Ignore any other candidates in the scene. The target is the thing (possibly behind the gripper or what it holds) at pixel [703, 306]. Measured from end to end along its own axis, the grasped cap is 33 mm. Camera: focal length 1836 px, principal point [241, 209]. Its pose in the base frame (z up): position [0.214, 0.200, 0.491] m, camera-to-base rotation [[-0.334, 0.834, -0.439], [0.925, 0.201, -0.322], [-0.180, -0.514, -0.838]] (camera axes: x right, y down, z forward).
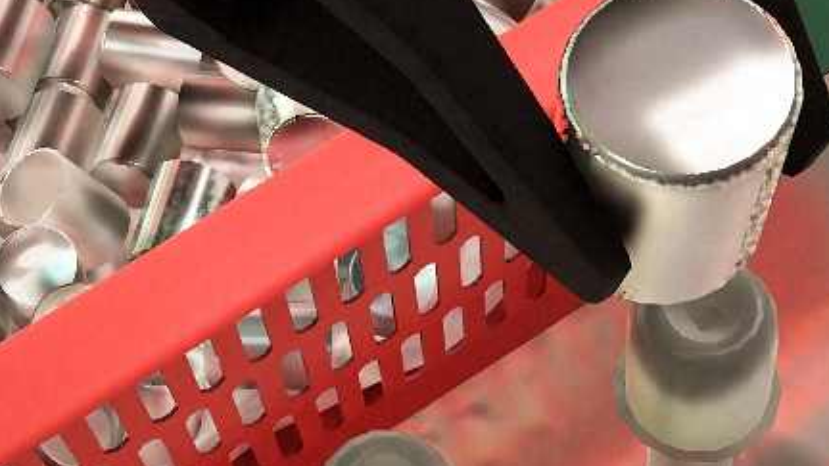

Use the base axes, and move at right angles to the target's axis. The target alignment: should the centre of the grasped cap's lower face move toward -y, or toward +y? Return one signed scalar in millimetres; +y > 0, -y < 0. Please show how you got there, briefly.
Move to the right ≈ 6.6 mm, along [-0.19, 0.98, 0.00]
Move away from the viewer ≈ 5.3 mm, along [-0.98, -0.19, 0.00]
y: 6.6 × 0.98 + 5.3 × -0.19 = 5.5 mm
So: 5.5
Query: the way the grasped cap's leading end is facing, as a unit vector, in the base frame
[-0.07, -0.09, -0.99]
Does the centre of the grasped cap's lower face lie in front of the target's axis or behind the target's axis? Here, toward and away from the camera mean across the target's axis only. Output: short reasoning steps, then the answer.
Leading end at [655, 207], target at [703, 306]
Gap along the axis ≈ 34.9 mm
Pushed straight on, it lands at [652, 338]
Its miss has a component of 34.4 px toward the viewer
Scale that way ≈ 6.44 px/mm
Offset = 34.4 / 6.44 = 5.3 mm
So: in front
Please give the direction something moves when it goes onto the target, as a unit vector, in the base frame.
[0.00, 0.00, -1.00]
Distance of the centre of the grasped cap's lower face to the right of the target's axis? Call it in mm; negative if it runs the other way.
-6.6
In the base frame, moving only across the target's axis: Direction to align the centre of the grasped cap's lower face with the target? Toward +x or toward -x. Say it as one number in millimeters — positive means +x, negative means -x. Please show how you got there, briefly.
Move to the right ≈ 6.6 mm, along [-0.19, 0.98, 0.00]
Move away from the viewer ≈ 5.3 mm, along [-0.98, -0.19, 0.00]
x: 6.6 × -0.19 + 5.3 × -0.98 = -6.4 mm
So: -6.4
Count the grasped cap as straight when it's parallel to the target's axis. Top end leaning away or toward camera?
toward
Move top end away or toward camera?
away
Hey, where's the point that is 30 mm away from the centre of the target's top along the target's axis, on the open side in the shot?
[711, 192]
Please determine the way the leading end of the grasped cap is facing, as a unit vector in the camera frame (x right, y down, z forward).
[0.12, 0.43, 0.89]
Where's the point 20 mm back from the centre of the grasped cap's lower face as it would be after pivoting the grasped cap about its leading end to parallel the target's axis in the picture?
[656, 115]
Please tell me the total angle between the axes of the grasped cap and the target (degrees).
7
